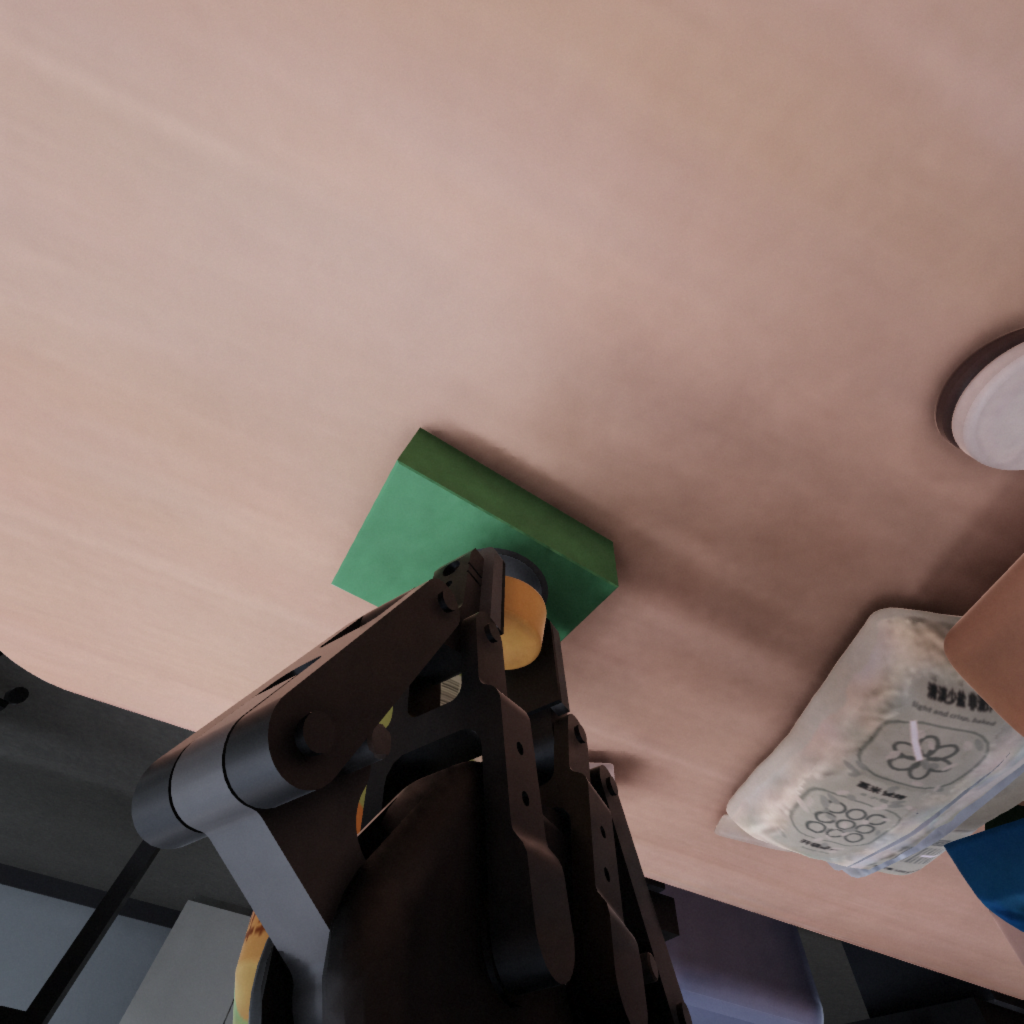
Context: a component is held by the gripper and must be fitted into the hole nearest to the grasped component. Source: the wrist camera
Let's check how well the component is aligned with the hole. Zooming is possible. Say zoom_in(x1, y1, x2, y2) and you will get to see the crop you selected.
zoom_in(410, 510, 600, 700)
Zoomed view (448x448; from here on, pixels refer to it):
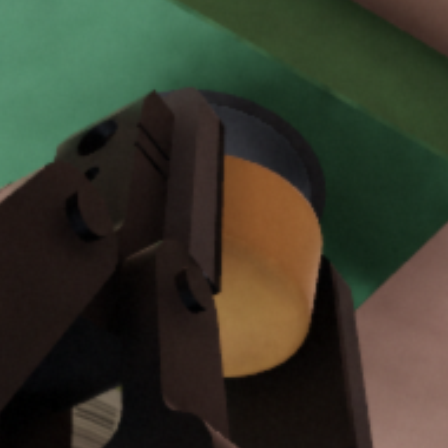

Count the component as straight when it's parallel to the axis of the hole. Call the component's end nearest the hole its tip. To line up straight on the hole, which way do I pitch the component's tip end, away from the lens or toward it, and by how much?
Away from the lens, 4°

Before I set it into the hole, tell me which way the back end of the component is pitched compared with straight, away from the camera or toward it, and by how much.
Away from the camera by 4°

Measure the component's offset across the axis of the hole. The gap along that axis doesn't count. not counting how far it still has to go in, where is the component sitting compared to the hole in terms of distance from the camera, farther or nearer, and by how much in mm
nearer, 8.4 mm

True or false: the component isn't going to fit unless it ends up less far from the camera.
False

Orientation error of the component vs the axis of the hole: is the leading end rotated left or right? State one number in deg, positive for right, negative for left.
3
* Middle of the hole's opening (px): [202, 187]
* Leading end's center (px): [220, 224]
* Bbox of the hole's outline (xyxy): [97, 102, 310, 264]
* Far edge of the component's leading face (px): [207, 290]
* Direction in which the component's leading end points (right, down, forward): [0.17, -0.58, 0.80]
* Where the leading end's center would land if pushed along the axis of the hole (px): [232, 154]
